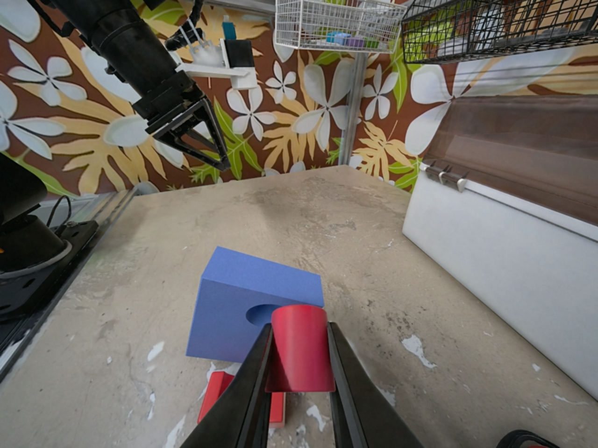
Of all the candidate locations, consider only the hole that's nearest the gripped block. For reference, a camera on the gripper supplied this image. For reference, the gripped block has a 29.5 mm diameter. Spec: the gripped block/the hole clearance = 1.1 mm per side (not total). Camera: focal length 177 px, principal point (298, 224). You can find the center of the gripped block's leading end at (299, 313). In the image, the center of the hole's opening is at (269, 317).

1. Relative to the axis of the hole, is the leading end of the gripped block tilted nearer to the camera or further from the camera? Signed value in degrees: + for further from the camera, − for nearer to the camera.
-11
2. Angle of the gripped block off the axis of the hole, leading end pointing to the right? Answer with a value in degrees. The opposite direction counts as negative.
0
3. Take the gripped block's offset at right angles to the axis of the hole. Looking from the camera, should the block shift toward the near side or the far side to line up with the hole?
Far side
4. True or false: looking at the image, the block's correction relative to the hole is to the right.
False
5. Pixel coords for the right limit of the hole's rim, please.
(293, 317)
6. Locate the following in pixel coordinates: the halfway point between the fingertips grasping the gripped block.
(299, 332)
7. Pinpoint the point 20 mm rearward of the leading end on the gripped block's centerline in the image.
(300, 360)
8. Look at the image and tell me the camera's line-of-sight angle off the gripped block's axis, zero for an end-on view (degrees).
73
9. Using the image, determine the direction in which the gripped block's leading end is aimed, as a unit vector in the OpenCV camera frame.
[-0.01, -0.72, 0.69]
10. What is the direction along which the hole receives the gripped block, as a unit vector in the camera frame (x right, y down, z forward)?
[-0.02, -0.58, 0.81]
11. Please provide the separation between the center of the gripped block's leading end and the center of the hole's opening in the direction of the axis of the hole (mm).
11.3
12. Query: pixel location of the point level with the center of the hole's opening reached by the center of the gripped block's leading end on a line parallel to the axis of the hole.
(299, 294)
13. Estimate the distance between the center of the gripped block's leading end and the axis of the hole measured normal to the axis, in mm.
31.9
